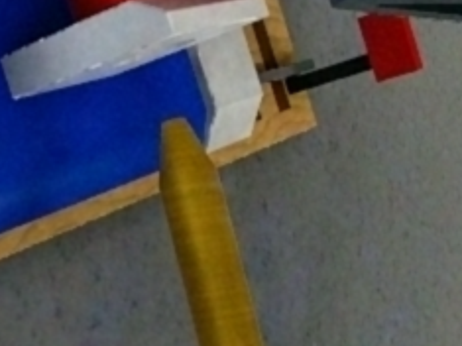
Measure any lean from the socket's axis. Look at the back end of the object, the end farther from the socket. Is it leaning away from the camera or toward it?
Toward it
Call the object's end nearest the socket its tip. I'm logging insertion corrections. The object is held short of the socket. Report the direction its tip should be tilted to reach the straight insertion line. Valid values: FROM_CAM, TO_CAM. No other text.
TO_CAM
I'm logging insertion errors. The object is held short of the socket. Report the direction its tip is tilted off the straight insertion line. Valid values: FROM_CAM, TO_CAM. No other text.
FROM_CAM
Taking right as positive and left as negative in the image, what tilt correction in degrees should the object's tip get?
-2°
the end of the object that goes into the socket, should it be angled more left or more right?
left
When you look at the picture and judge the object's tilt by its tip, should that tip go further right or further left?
The tip should go further left.
